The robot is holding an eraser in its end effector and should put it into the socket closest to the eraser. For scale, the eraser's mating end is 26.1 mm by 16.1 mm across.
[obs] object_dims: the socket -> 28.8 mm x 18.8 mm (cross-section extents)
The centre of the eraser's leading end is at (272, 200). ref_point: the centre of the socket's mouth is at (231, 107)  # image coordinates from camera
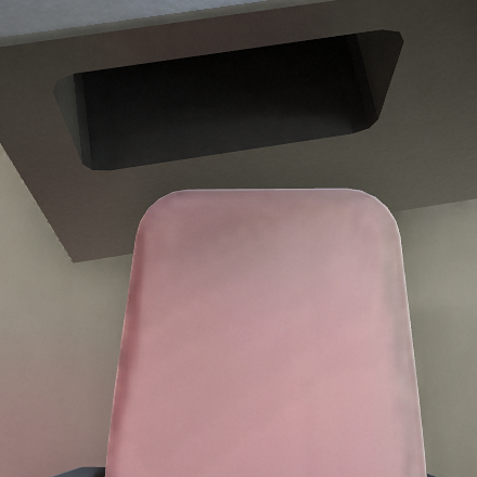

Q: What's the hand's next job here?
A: Tilt the eraser's rear end 11 deg right and 10 deg to the near side, pivoting on its leading end. Twist it 11 deg clockwise, as seen from its rear end. Move the eraser 2 mm left and 6 mm to the near side. Then guide it straight in.
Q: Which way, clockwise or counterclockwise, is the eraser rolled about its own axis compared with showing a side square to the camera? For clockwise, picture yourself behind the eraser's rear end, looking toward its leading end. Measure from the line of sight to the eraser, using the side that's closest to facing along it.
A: counterclockwise
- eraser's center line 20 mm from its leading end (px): (272, 426)
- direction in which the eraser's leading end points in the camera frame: [0.01, -0.98, 0.22]
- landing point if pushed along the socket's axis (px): (259, 133)
